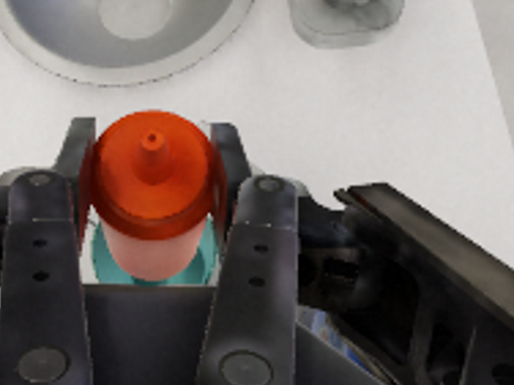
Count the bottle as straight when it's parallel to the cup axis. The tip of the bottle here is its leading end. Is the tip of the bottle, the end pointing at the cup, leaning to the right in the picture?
No
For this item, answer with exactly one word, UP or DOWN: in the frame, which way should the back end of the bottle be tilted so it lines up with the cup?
DOWN
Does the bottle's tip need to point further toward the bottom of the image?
No
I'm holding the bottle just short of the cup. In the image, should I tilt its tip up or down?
Up
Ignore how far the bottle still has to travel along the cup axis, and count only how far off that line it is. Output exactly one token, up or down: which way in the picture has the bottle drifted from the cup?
up
